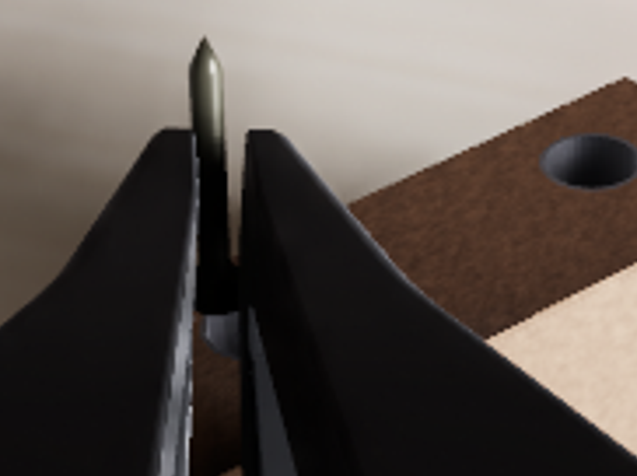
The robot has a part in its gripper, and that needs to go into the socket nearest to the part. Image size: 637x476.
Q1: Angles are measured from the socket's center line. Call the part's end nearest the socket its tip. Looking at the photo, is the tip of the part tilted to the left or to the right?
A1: To the left.

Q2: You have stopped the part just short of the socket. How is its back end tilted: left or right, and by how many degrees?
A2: Right, 7°

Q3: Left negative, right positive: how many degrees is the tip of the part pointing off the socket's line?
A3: -7°

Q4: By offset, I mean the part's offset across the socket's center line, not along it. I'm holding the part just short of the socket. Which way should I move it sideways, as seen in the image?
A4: Right.

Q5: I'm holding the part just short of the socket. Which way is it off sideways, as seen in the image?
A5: Left.

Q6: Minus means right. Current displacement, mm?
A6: 2.8 mm

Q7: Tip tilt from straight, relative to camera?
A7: 2° away from the camera.

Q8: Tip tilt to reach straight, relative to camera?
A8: 2° toward the camera.

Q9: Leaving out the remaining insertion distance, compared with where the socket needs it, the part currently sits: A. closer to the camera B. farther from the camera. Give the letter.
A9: A

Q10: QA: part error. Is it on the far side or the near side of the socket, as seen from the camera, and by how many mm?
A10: Near side, 3.5 mm

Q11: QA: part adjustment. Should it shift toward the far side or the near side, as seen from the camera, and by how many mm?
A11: Far side, 3.5 mm
